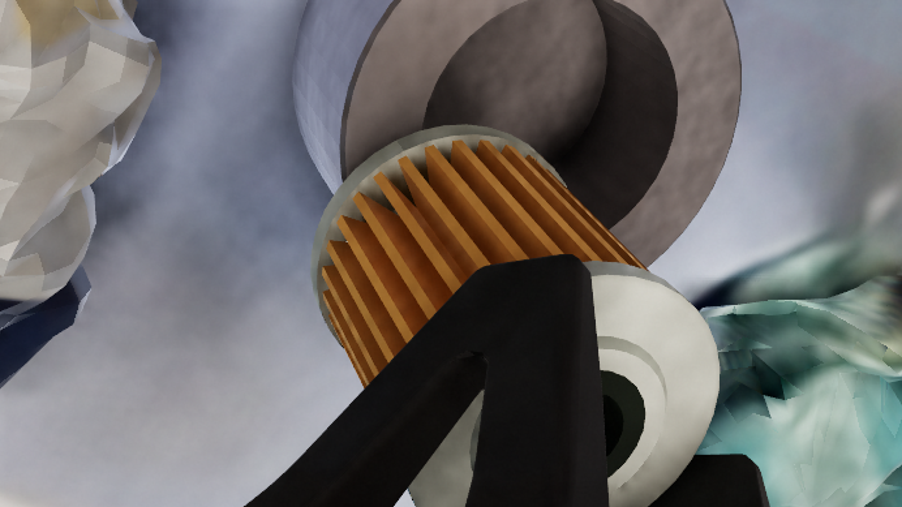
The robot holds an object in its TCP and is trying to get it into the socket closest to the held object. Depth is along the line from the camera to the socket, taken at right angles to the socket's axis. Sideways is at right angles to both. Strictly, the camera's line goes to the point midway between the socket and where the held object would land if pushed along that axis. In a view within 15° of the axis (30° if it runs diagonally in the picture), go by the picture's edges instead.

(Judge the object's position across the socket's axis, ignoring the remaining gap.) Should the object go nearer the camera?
Yes

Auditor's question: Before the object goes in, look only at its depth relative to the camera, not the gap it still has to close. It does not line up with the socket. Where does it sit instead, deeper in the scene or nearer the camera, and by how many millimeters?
Deeper in the scene, 1.2 mm

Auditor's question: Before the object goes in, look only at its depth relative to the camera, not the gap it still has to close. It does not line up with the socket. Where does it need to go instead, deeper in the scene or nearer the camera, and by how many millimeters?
Nearer the camera, 1.2 mm

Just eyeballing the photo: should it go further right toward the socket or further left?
It should go further right.

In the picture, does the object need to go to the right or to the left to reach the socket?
It needs to go to the right.
